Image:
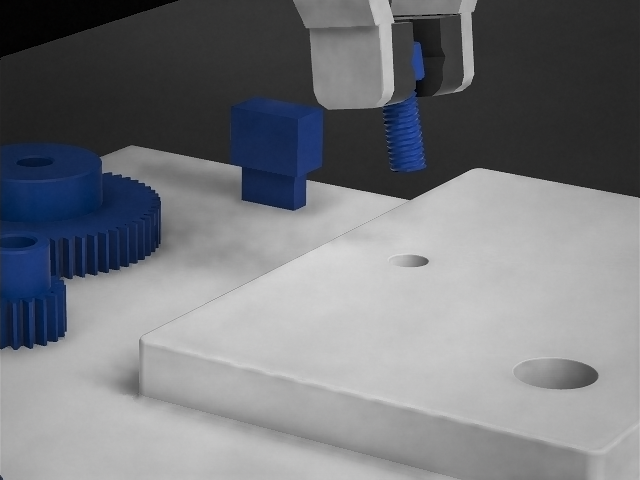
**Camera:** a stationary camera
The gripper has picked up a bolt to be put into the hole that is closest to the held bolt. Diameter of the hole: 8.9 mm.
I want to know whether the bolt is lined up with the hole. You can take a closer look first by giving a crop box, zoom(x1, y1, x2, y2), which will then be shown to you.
zoom(280, 50, 560, 330)
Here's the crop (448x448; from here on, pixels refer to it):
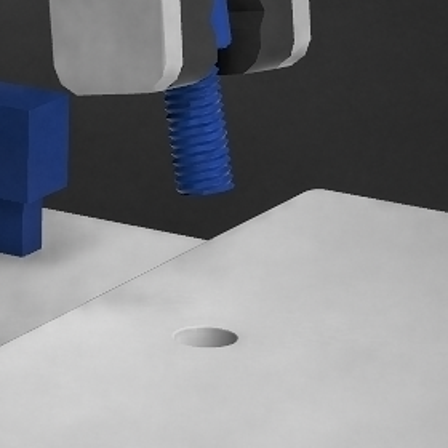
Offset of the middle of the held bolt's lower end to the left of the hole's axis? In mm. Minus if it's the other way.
+0.7
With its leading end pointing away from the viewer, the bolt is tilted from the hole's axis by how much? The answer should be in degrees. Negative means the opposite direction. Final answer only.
-7
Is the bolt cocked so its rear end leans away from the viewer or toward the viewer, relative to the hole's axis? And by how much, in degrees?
Away, 7 deg
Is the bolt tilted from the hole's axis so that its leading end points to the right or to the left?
Right
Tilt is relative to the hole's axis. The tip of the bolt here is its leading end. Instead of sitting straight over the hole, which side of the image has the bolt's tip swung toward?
Right
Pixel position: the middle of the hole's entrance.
(205, 336)
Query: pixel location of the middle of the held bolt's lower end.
(205, 190)
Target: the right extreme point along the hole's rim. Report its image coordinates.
(237, 337)
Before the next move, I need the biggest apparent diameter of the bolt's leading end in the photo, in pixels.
58 px
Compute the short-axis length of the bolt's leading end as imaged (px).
9 px
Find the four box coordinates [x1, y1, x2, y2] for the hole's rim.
[174, 326, 237, 346]
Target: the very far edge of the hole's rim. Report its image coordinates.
(205, 326)
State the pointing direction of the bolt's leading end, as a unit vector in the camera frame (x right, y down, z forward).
[0.14, 0.97, 0.18]
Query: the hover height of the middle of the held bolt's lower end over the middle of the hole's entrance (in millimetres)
21.7 mm
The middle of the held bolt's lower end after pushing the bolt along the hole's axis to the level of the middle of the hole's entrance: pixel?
(200, 336)
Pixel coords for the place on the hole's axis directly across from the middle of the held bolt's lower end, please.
(210, 190)
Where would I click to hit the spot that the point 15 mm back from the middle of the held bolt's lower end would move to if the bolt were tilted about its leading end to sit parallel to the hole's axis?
(208, 86)
